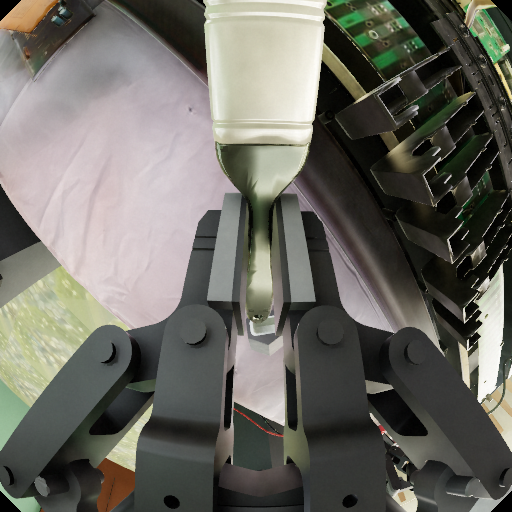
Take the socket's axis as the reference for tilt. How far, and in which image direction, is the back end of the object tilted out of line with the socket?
4° to the right
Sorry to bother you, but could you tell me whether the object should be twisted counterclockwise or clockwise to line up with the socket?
Counterclockwise
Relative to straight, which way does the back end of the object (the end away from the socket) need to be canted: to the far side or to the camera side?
Far side
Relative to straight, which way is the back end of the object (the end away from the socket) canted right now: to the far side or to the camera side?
Camera side
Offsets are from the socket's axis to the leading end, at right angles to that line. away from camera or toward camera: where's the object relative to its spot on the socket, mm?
toward camera, 2.8 mm
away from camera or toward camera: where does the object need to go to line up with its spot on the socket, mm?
away from camera, 2.8 mm
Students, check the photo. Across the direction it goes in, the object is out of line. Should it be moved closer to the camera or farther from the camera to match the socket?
Farther
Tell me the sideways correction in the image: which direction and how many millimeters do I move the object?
Right, 4.1 mm
